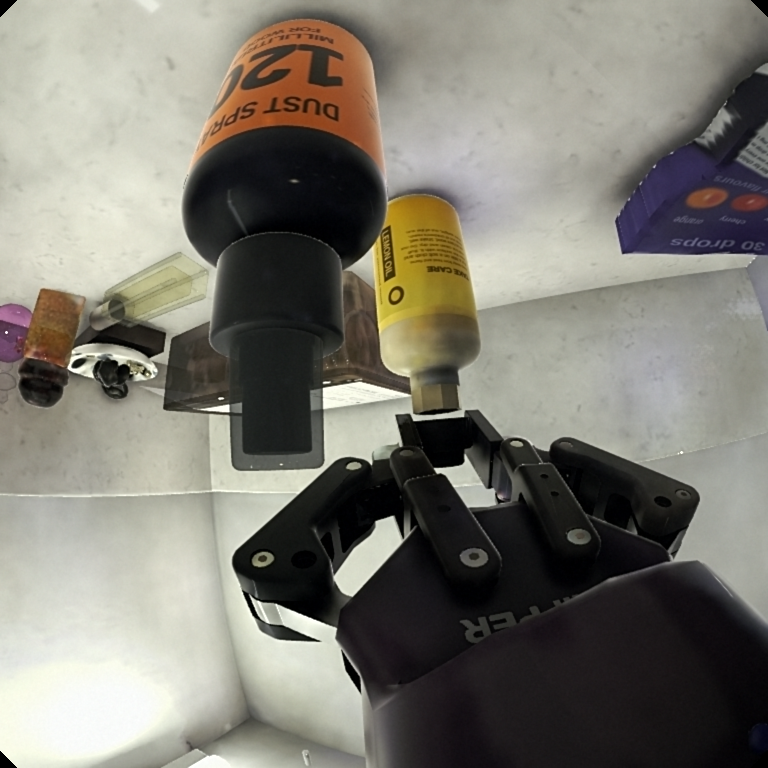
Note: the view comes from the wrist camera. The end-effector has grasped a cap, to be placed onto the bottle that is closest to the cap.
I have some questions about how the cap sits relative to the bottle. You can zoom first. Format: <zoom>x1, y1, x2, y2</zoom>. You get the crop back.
<zoom>390, 390, 490, 490</zoom>
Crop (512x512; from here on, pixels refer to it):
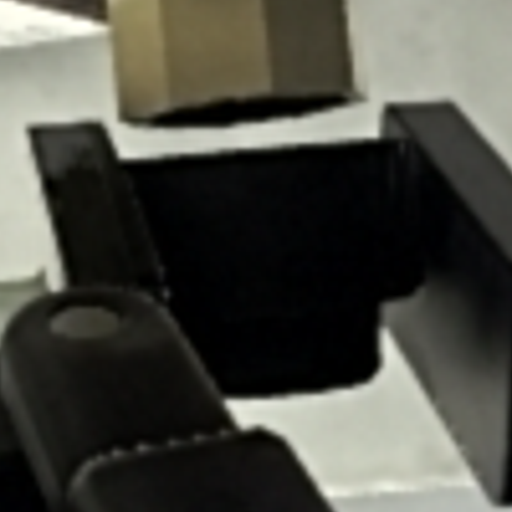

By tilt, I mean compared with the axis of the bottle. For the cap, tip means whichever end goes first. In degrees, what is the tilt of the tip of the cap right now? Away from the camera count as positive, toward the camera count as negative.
-4.9°

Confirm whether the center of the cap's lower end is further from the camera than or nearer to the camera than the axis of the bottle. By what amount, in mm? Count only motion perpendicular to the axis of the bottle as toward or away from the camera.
Hard to tell from this view: somewhere between 2.0 mm nearer and 14.0 mm further. A closer look or another angle would help.
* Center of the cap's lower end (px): (256, 149)
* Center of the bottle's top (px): (245, 111)
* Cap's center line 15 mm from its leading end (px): (269, 322)
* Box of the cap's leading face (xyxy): [99, 135, 413, 162]
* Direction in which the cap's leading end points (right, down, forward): [-0.07, -0.99, 0.12]
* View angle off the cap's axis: 89.0°
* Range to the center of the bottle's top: 16.2 cm
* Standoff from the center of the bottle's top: 3.3 mm
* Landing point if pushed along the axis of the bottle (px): (252, 111)
